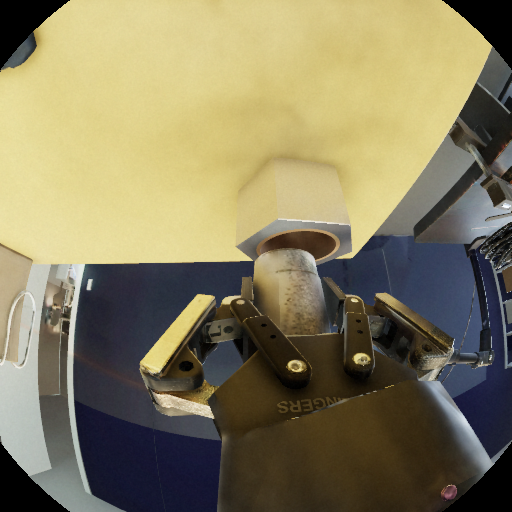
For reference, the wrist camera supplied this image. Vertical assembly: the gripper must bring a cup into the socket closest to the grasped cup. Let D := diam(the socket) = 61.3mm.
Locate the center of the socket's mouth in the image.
(298,249)

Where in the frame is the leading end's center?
(284,261)

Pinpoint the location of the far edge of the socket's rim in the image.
(298,263)

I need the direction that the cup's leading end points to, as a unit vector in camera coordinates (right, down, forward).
[-0.01, -0.91, 0.42]

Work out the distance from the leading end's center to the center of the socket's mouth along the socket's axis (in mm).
6

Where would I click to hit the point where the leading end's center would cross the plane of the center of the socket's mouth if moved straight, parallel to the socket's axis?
(284,253)

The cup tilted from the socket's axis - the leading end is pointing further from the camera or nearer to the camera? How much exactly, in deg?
3° further

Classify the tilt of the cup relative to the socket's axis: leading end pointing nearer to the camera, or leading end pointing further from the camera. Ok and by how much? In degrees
3° further

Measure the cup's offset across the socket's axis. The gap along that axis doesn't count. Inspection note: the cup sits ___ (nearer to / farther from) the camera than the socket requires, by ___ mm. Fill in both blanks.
Farther from, 6 mm

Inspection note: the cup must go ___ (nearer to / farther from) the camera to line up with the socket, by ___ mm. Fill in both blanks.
Nearer to, 6 mm
